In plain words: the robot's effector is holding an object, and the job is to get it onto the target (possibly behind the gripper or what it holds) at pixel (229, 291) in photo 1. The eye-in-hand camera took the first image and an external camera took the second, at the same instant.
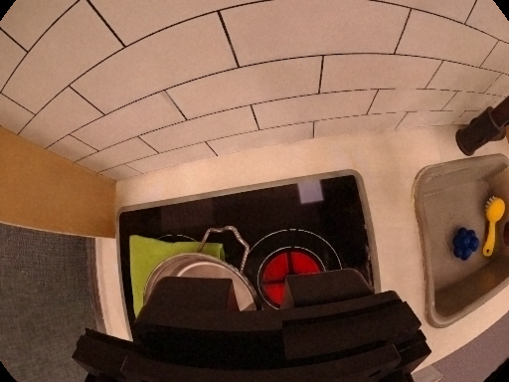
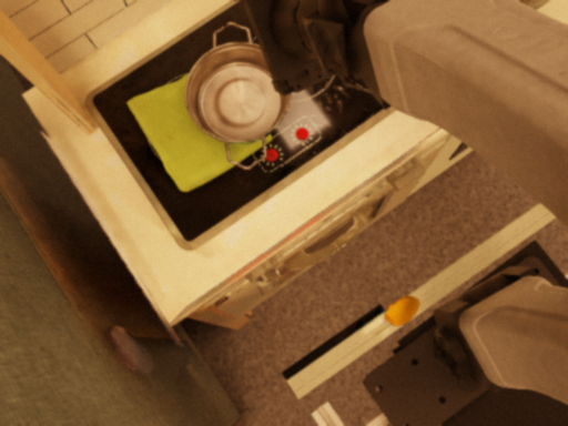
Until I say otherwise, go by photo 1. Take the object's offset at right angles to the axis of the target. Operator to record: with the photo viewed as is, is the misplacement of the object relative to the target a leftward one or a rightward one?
Leftward

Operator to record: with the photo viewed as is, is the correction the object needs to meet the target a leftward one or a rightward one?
Rightward

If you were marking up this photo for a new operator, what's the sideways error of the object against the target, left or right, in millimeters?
Left, 11.9 mm

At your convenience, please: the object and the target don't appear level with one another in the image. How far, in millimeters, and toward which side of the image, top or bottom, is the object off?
Toward the bottom, 10.7 mm

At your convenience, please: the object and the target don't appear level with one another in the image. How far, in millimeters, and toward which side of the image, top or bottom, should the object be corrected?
Toward the top, 10.7 mm
